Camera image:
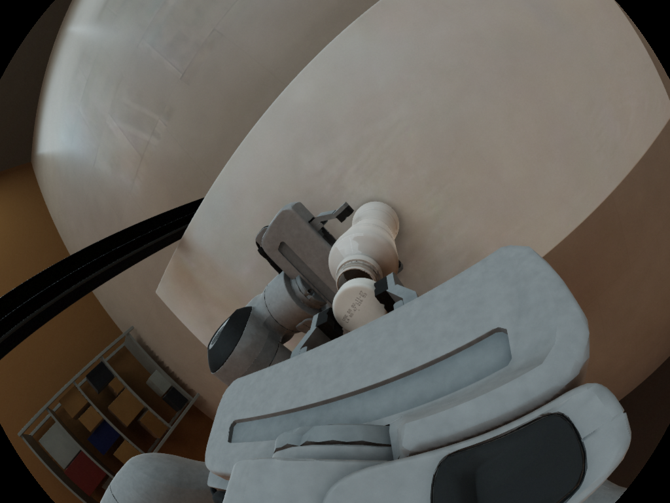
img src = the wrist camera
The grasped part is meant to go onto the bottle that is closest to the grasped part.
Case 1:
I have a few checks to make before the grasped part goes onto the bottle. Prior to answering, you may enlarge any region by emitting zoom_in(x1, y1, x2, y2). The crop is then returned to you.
zoom_in(310, 240, 420, 350)
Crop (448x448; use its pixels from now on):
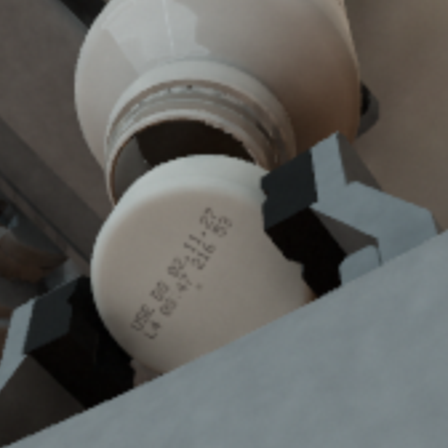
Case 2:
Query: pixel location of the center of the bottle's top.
(187, 189)
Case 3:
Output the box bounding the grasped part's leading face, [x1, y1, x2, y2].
[107, 154, 323, 355]
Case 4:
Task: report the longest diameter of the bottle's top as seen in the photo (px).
168 px
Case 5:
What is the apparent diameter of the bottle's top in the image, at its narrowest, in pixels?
143 px
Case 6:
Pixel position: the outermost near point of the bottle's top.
(207, 116)
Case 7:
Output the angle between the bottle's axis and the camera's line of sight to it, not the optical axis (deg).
32°
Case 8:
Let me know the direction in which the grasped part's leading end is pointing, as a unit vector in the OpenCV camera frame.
[0.26, -0.20, 0.94]
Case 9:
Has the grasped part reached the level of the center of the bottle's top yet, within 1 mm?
no
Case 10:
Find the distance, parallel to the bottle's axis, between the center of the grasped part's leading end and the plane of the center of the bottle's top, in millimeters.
24.8 mm
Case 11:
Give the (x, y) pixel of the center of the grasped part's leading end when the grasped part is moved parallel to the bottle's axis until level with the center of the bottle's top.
(231, 188)
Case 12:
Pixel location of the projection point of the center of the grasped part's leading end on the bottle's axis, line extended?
(163, 258)
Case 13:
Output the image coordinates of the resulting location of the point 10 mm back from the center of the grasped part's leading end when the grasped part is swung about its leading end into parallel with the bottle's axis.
(204, 291)
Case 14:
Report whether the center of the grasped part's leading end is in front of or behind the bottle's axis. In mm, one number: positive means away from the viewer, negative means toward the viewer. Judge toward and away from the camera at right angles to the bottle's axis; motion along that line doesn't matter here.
-3.0
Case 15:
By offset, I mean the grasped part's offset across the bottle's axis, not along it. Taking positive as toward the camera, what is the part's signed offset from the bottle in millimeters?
+3.0 mm
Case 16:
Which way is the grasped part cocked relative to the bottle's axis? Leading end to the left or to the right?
right
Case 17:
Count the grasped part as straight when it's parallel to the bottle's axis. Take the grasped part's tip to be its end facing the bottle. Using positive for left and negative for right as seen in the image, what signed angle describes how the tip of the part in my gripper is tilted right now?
-4°
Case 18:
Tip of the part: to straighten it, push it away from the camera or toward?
Toward
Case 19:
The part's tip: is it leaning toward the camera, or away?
away
